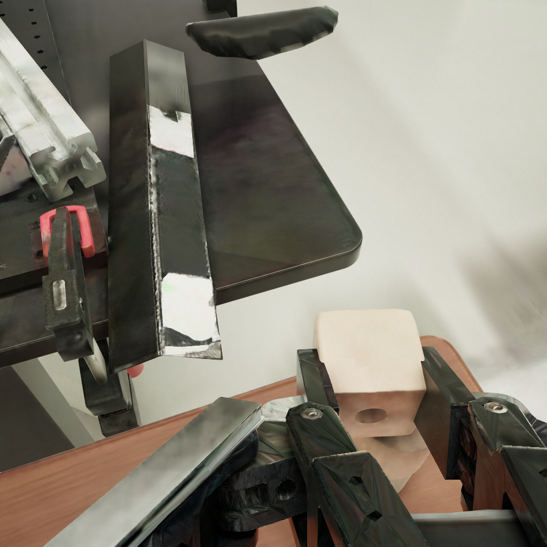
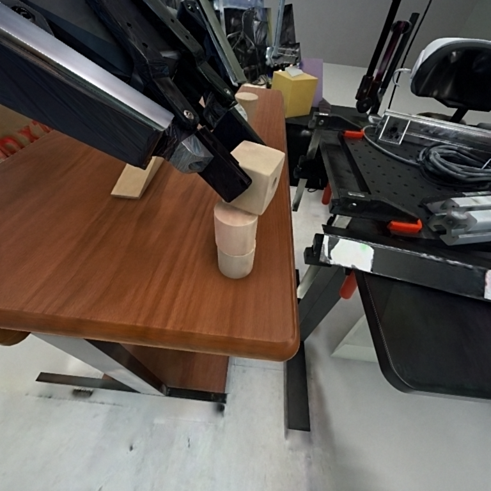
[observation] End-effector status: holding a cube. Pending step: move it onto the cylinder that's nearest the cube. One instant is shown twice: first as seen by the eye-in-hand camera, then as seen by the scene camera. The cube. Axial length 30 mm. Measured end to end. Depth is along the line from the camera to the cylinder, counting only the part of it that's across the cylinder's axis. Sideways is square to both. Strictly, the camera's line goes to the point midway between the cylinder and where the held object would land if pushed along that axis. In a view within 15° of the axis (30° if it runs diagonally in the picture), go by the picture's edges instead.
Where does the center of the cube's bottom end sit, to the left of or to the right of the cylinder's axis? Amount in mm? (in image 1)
left, 14.1 mm
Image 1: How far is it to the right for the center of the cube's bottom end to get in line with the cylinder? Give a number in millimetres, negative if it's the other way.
+14.1
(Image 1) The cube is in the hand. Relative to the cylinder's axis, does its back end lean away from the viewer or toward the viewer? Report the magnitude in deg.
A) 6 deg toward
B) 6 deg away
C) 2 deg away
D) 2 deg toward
C
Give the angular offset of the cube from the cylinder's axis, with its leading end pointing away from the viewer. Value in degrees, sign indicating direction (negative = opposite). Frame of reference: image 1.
-2
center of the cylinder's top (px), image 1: [402, 408]
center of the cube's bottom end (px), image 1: [359, 397]
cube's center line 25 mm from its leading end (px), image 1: [369, 357]
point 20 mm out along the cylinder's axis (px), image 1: [414, 380]
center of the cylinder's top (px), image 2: [236, 210]
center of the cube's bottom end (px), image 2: [249, 197]
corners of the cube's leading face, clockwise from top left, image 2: [240, 179], [276, 192], [261, 217], [221, 202]
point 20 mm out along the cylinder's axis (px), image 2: [237, 183]
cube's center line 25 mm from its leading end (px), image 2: [255, 163]
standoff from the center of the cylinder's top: 2.1 mm
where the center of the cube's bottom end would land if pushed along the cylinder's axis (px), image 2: [249, 199]
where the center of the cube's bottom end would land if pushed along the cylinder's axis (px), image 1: [358, 399]
